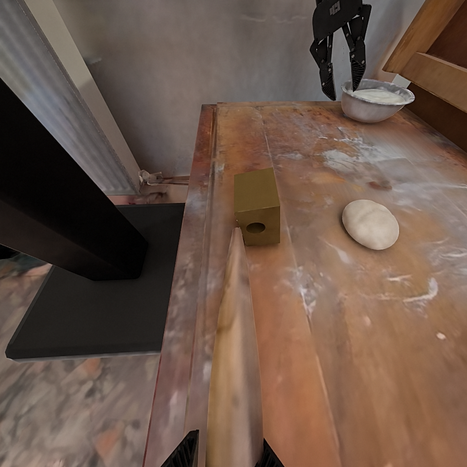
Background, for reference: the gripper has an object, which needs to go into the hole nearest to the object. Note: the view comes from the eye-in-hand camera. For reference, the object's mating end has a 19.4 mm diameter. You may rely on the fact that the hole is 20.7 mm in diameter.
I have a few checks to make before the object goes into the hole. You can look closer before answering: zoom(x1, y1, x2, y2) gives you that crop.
zoom(170, 200, 270, 300)
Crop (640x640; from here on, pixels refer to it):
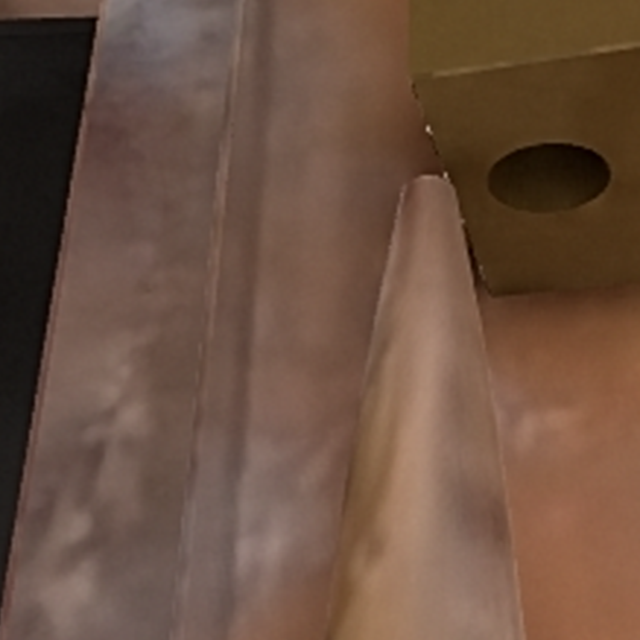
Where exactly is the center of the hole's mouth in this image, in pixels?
(548, 179)
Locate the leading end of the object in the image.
(428, 181)
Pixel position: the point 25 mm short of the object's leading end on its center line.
(427, 320)
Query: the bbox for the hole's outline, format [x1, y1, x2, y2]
[486, 143, 610, 212]
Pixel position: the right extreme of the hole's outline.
(611, 176)
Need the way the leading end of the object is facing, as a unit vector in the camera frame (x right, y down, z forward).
[0.02, -0.84, 0.54]
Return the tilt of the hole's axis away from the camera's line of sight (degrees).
56
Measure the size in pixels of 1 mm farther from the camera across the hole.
3.3
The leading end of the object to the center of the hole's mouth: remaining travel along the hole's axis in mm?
4.0 mm
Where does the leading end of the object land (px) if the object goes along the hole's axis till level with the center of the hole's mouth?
(428, 161)
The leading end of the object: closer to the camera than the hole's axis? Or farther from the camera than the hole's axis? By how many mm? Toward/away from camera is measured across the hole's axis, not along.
6.8 mm closer
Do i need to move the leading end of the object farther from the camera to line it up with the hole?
Yes
